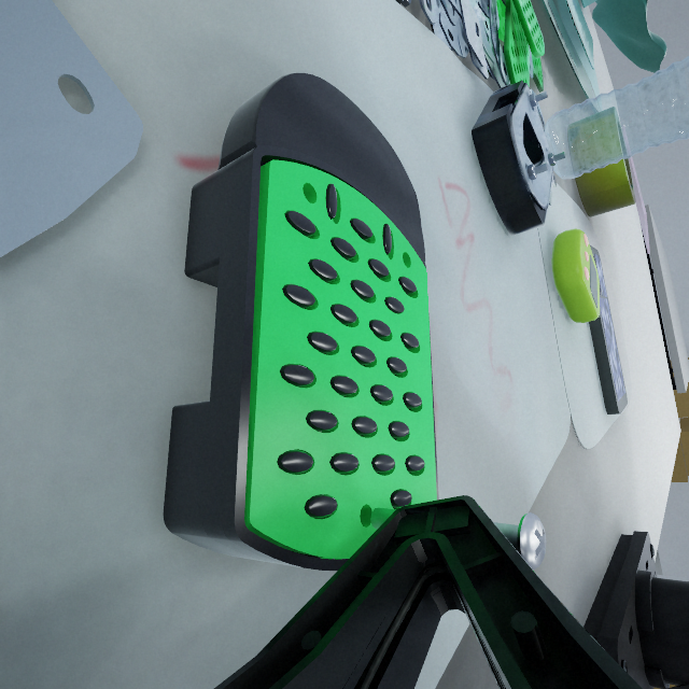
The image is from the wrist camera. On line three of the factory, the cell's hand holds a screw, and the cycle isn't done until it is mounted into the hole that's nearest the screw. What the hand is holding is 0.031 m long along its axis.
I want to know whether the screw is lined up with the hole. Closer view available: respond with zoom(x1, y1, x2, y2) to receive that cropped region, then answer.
zoom(300, 460, 410, 570)
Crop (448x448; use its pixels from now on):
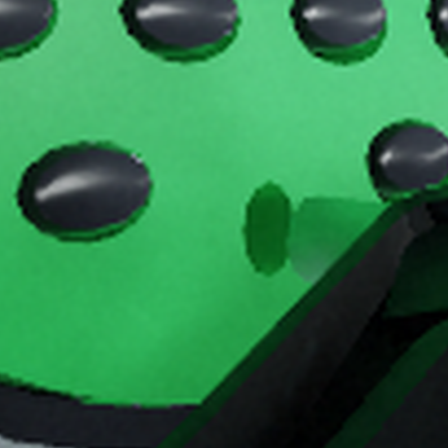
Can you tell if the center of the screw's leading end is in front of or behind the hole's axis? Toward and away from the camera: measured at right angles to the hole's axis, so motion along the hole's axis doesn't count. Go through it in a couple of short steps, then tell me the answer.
Leading end at (313, 238), hole at (269, 228)
Gap along the axis ≈ 4.0 mm
Pushed straight in, it lands at (243, 233)
Its miss has a component of 25.8 px toward the viewer
Scale that way ≈ 12.01 px/mm
Offset = 25.8 / 12.01 = 2.1 mm
Answer: in front
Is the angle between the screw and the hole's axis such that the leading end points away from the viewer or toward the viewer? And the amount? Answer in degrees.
away, 5°
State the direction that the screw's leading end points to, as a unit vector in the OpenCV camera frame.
[-0.73, 0.13, 0.67]
